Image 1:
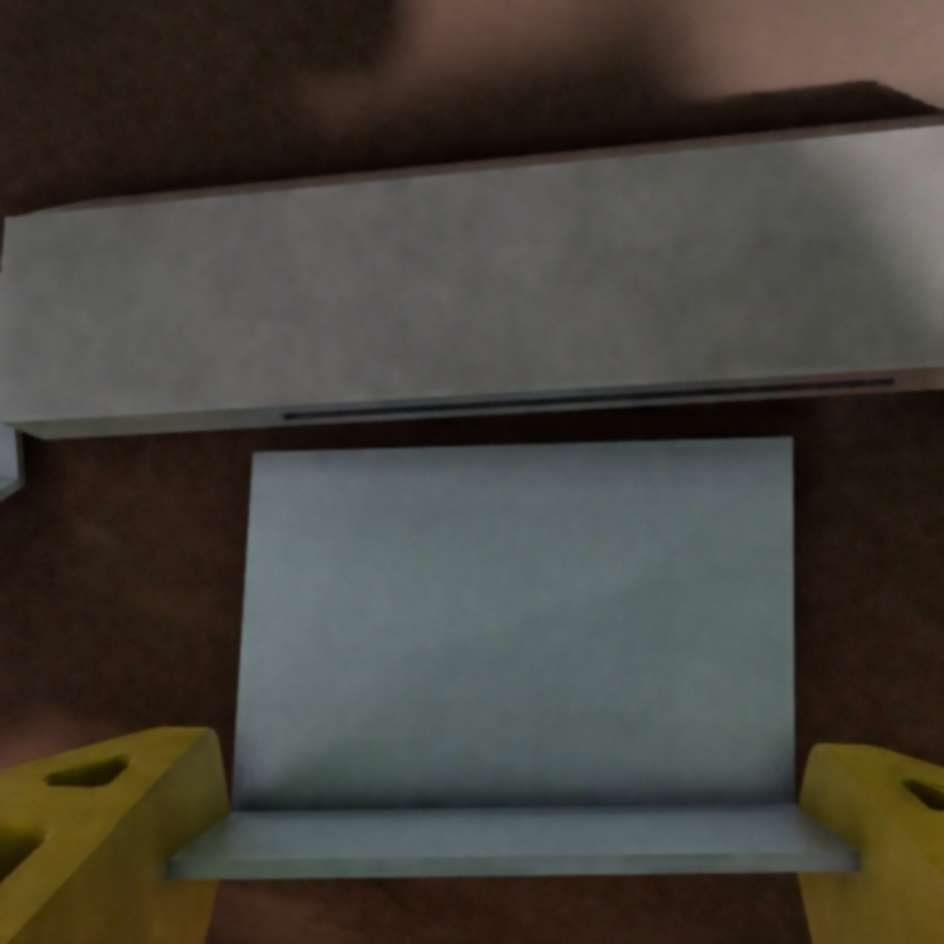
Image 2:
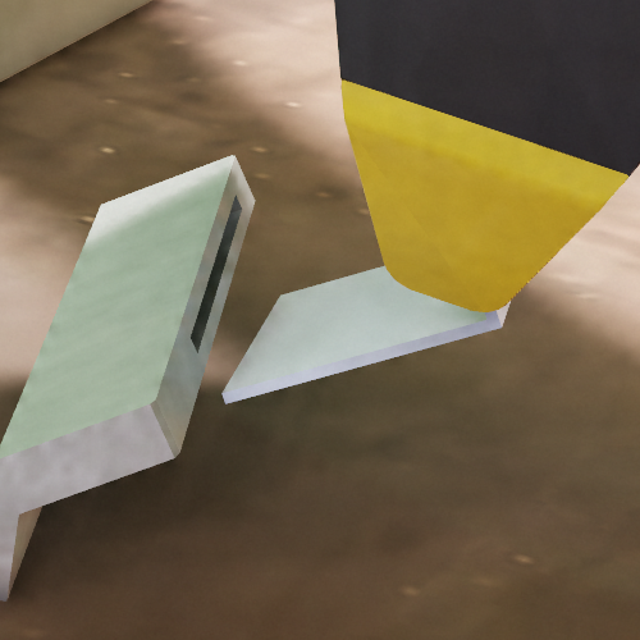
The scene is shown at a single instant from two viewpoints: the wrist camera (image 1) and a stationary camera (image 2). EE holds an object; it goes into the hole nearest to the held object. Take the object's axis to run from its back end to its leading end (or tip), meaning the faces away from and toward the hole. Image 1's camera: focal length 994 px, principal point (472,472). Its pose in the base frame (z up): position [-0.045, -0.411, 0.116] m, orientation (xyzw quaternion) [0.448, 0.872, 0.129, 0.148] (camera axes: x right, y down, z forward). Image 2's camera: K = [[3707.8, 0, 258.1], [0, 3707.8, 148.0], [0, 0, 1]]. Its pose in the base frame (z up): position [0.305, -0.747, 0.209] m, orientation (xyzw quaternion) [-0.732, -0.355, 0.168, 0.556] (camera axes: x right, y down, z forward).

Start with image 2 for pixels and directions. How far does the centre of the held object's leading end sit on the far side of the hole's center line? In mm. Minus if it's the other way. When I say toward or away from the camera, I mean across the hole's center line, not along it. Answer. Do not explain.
-3.0

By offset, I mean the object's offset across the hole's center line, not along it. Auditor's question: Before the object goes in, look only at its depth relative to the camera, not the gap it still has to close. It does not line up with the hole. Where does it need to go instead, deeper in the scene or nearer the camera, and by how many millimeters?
Deeper in the scene, 3.0 mm

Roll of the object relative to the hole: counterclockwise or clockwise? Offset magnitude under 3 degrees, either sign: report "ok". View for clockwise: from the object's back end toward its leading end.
Clockwise

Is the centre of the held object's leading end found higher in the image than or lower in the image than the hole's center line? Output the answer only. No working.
Lower

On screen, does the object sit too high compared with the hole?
No

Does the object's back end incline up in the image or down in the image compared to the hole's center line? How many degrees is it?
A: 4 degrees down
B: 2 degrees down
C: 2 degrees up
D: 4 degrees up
A

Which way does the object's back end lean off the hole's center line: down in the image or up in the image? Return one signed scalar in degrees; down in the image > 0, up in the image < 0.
4

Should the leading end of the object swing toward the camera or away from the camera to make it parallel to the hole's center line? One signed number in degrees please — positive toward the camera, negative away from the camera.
-1
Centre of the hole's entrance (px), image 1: (572,400)
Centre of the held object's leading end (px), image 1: (519,445)
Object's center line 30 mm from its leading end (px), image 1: (528,741)
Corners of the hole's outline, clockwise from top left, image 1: (275,414), (900,377), (894,385), (284,419)
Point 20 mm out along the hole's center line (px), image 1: (579,616)
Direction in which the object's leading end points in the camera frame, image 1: [-0.02, -0.99, 0.13]
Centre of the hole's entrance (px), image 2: (217,269)
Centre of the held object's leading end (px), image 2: (254,346)
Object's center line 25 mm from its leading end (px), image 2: (427,296)
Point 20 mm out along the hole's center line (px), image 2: (351,220)
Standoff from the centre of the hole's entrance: 1.8 mm
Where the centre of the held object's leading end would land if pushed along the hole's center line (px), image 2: (242,351)
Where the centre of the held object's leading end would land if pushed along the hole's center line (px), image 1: (519,428)

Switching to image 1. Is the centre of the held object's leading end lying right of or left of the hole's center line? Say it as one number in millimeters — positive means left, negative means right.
5.3

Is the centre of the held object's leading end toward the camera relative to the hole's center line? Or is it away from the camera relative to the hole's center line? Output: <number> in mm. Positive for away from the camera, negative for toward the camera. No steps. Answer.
10.8

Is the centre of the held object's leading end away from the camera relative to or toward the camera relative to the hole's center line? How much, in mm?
Away, 10.8 mm
